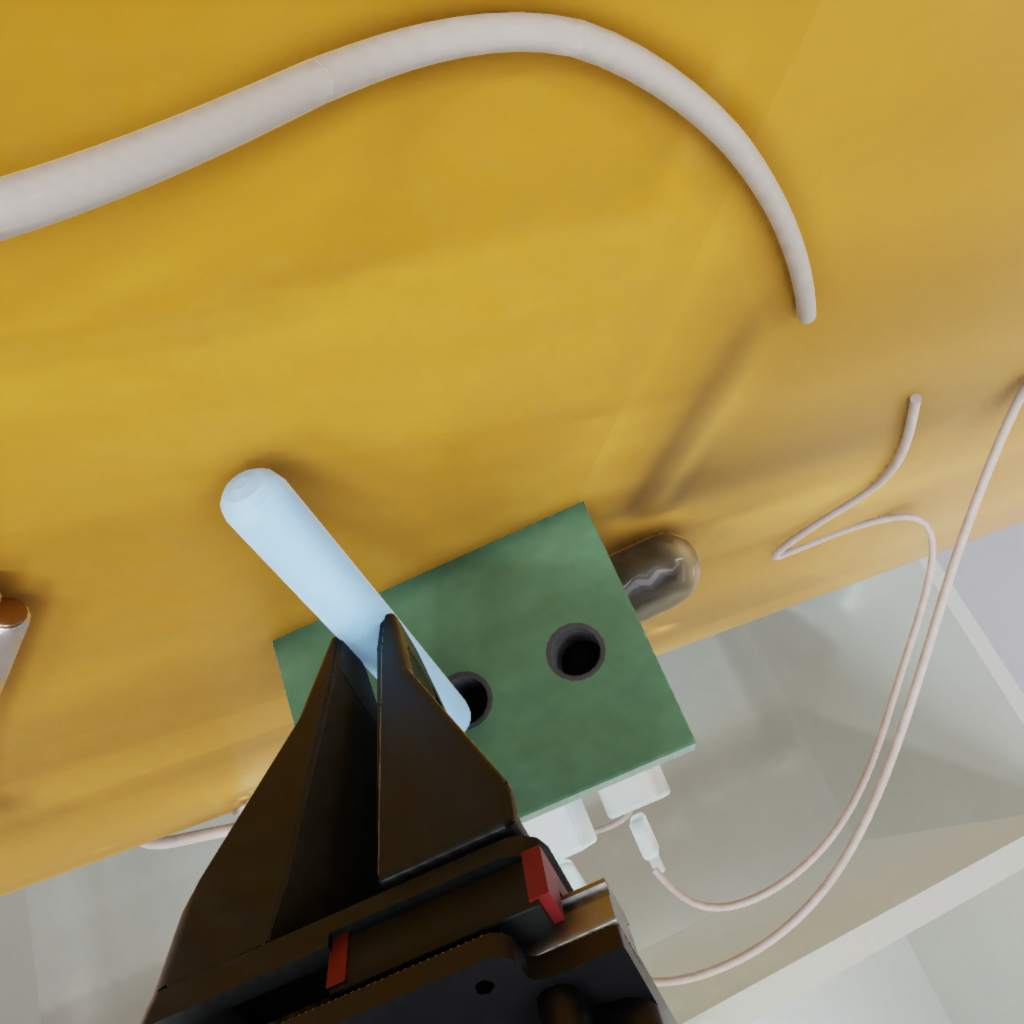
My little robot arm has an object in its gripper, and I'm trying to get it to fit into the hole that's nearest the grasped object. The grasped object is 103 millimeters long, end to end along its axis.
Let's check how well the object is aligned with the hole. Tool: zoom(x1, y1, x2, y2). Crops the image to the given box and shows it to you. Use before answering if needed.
zoom(370, 640, 550, 820)
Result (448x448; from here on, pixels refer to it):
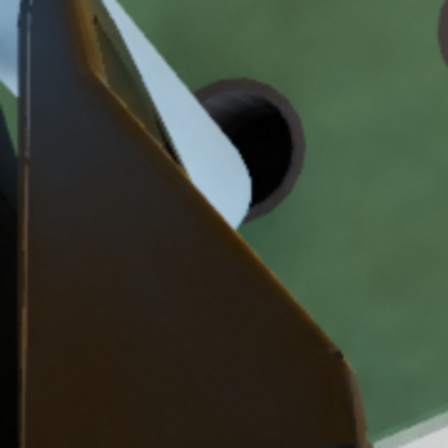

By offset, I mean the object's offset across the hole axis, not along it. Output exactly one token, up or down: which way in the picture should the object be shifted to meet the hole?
up

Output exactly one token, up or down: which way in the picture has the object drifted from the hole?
down

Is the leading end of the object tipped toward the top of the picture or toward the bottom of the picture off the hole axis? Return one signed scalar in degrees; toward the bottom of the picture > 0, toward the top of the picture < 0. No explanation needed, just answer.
+17

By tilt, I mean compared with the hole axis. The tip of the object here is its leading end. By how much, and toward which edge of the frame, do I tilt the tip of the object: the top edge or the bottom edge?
17° toward the top edge

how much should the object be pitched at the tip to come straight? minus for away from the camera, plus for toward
-15°

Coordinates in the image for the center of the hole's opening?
(233, 150)

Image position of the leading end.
(204, 204)

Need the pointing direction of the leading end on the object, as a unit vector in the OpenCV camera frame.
[0.33, 0.63, 0.71]

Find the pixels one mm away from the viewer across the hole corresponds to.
8.2
